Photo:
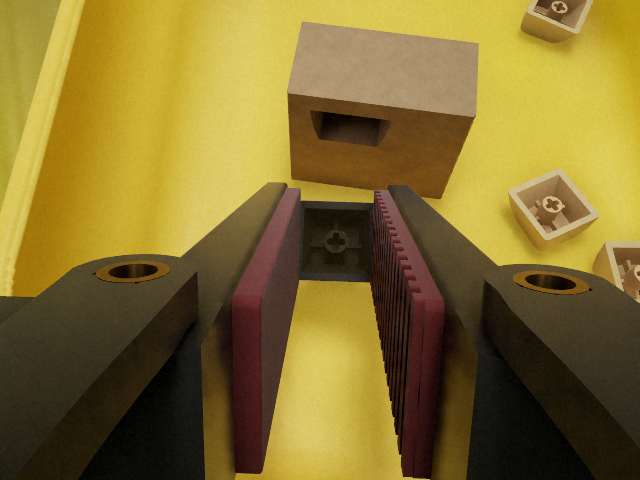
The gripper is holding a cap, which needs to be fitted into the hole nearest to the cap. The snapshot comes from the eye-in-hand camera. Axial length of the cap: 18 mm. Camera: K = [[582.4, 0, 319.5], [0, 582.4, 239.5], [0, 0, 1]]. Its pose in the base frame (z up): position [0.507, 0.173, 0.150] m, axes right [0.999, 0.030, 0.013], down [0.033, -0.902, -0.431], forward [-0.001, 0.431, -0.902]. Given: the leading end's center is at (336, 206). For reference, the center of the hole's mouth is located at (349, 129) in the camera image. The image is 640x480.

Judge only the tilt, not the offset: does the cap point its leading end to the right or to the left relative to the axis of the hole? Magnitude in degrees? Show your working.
Leading end at (336, 206)
10 mm back along its center line: (335, 248)
If it were straight, that would be at (330, 245)
The difference has a component of 5.1 px to the right
At about 4.43 px/mm, that's 5.1 / 4.43 = 1.2 mm
Its rear end leans asin(1.2 / 10) = 7° that way, so its leading end points to the left
Final answer: left, 7°
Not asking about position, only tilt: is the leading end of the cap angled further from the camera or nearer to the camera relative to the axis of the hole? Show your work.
Leading end at (336, 206)
10 mm back along its center line: (335, 248)
If it were straight, that would be at (330, 245)
The difference has a component of 3.7 px further from the camera
At about 1.86 px/mm, that's 3.7 / 1.86 = 2.0 mm
Its rear end leans asin(2.0 / 10) = 12° that way, so its leading end points nearer to the camera
Final answer: nearer
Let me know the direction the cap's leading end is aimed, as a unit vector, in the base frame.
[0.00, 0.98, 0.20]
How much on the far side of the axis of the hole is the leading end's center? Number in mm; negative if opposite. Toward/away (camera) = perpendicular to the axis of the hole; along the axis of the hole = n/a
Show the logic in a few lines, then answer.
Leading end at (336, 206), hole at (349, 129)
Gap along the axis ≈ 21.9 mm
Pushed straight in, it lands at (348, 130)
Its miss has a component of 0.4 px further from the camera
Scale that way ≈ 2.44 px/mm
Offset = 0.4 / 2.44 = 0.2 mm
Final answer: 0.2
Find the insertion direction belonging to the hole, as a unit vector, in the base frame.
[0.11, 0.99, 0.00]
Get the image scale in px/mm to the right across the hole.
4.0
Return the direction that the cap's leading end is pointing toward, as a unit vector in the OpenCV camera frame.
[0.03, -0.97, 0.24]
